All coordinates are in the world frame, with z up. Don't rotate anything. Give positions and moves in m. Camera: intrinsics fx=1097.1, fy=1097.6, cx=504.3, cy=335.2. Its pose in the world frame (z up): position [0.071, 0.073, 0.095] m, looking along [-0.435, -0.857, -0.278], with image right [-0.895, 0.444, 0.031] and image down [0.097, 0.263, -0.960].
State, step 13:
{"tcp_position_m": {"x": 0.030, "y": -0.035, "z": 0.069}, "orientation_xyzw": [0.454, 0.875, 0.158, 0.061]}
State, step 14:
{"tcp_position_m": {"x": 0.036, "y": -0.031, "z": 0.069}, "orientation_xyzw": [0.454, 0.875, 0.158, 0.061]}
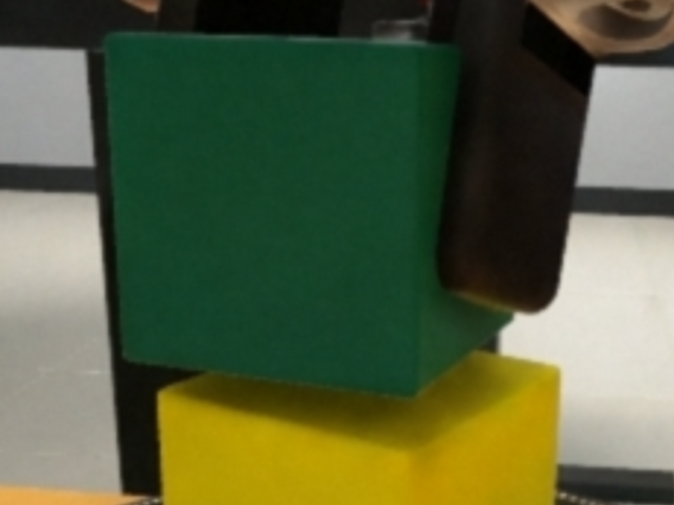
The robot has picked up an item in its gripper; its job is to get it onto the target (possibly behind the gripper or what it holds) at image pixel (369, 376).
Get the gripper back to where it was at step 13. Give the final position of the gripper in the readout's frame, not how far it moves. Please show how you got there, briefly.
Now at {"x": 0.036, "y": -0.031, "z": 0.069}
Move by {"x": -0.006, "y": -0.004, "z": 0.000}
x: 0.036 - 0.006 = 0.030
y: -0.031 - 0.004 = -0.035
z: 0.069 + 0.000 = 0.069
So: {"x": 0.030, "y": -0.035, "z": 0.069}

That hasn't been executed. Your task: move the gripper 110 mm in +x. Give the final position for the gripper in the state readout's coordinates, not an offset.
{"x": 0.146, "y": -0.031, "z": 0.069}
